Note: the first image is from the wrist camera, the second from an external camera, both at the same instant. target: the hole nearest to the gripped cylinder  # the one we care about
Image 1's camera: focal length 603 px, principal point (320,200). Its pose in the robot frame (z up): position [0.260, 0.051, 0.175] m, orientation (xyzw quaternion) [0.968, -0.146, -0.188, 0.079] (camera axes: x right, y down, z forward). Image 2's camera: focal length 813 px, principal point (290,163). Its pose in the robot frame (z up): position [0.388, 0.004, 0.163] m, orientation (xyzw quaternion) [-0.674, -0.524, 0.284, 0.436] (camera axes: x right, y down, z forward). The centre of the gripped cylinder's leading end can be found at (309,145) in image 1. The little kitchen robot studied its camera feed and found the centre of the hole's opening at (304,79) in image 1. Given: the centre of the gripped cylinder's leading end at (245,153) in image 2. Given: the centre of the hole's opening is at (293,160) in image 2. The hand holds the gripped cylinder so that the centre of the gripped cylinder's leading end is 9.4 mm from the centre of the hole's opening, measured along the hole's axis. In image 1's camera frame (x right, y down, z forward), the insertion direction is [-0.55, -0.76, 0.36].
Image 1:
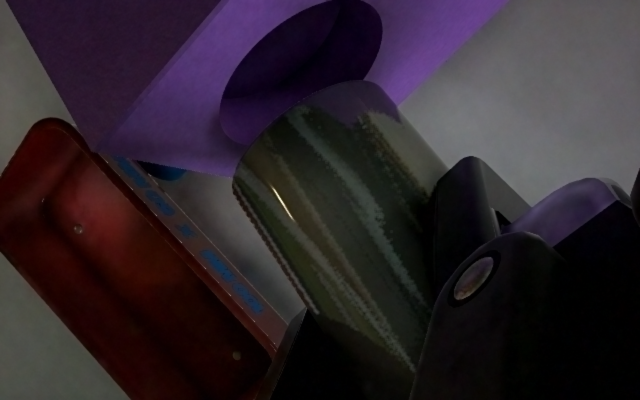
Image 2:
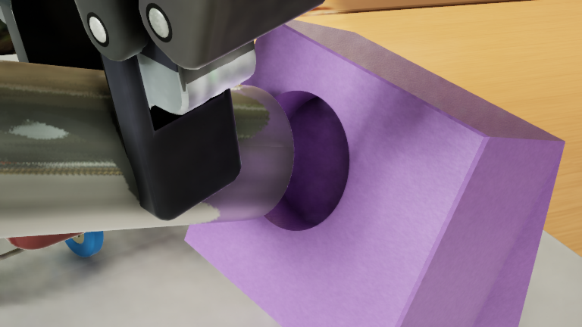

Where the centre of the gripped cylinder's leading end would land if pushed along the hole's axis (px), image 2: (272,153)
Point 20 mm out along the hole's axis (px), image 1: (369,161)
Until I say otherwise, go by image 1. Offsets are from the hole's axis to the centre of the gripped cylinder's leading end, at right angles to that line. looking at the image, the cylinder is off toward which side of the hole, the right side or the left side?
the left side
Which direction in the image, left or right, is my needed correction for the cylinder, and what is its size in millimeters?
Right, 6 mm
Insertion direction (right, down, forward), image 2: [0.66, 0.00, 0.75]
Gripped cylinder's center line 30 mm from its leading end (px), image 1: (410,281)
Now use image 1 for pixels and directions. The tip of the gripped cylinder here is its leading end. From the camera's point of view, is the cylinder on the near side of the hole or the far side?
The far side.
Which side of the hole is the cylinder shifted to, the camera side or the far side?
The far side, 3 mm.
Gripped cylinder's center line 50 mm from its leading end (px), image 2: (63,150)
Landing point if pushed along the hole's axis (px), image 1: (282,109)
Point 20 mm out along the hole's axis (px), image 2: (234,160)
